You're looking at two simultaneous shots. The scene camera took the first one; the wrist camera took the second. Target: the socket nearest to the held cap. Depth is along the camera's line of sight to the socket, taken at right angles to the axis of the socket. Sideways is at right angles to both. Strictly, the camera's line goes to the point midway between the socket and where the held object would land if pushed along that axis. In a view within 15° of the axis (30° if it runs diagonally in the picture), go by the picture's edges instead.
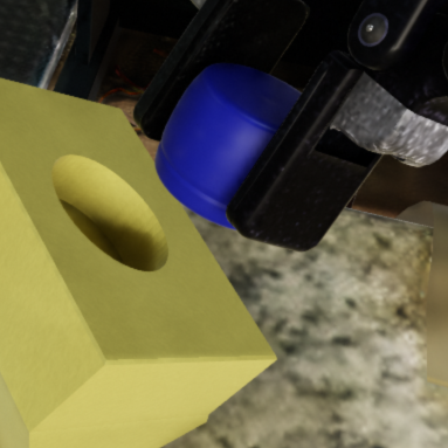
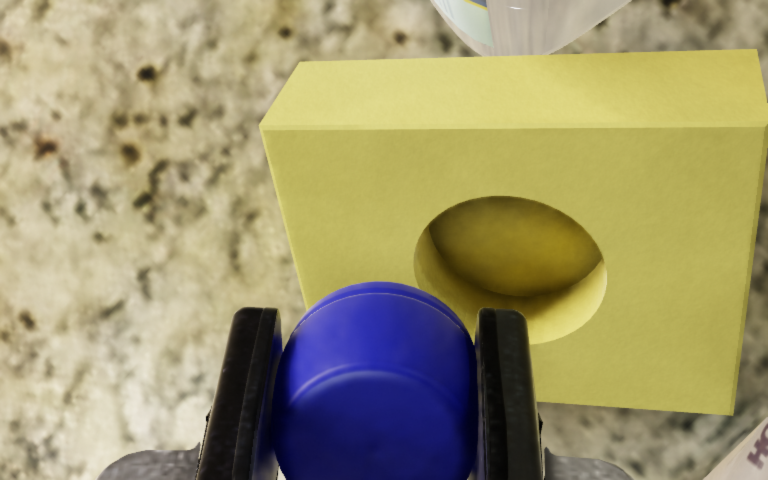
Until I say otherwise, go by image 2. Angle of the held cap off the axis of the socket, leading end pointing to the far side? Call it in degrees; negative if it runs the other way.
15.3
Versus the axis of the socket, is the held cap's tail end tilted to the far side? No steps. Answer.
no
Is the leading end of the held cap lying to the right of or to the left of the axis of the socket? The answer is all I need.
left
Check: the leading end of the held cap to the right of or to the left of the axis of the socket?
left
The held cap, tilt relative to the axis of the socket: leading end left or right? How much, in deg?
8.2° left
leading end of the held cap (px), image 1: (217, 191)
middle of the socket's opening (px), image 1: (111, 211)
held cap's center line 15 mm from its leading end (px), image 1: (249, 132)
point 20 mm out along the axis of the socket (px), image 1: (168, 154)
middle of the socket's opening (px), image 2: (507, 274)
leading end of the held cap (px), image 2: (381, 359)
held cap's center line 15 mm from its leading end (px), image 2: (377, 415)
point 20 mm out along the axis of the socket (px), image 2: (492, 353)
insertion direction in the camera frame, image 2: [0.23, -0.61, 0.76]
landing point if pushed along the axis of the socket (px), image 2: (414, 256)
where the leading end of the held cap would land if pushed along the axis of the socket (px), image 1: (135, 268)
